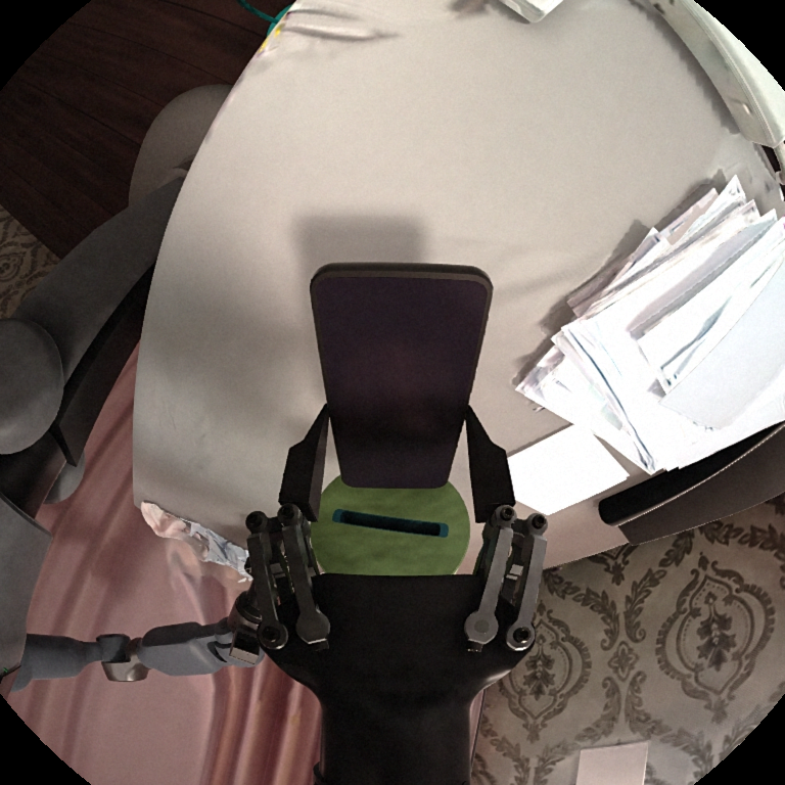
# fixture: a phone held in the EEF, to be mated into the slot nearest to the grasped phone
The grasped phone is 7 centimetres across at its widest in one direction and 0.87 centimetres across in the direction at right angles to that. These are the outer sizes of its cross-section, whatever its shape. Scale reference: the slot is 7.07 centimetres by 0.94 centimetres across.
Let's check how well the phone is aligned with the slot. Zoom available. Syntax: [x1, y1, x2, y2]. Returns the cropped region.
[170, 200, 540, 570]
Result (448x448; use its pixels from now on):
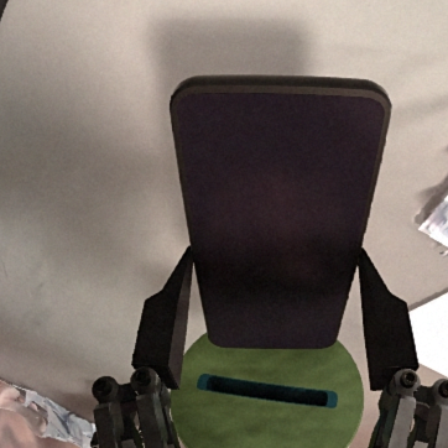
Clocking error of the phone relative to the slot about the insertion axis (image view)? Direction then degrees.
CCW 8.6 deg
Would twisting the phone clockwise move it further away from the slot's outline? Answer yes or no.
No
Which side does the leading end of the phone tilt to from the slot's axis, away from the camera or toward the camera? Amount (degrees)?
0.6° away
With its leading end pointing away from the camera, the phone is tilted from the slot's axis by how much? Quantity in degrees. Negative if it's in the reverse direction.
0.6
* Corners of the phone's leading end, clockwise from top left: (217, 336), (326, 337), (327, 349), (216, 348)
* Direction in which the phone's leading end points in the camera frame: [-0.01, 0.71, 0.70]
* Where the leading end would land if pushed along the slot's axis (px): (272, 361)
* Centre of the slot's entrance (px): (266, 391)
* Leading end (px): (272, 343)
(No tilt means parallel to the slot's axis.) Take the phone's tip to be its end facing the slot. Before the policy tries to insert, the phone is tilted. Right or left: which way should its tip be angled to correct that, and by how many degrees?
Right, 1.6 degrees
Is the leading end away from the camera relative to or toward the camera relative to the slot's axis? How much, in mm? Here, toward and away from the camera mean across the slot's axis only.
20 mm away
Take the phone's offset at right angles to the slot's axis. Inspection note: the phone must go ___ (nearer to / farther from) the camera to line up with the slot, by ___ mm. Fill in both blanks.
Nearer to, 20 mm
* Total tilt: 1.7°
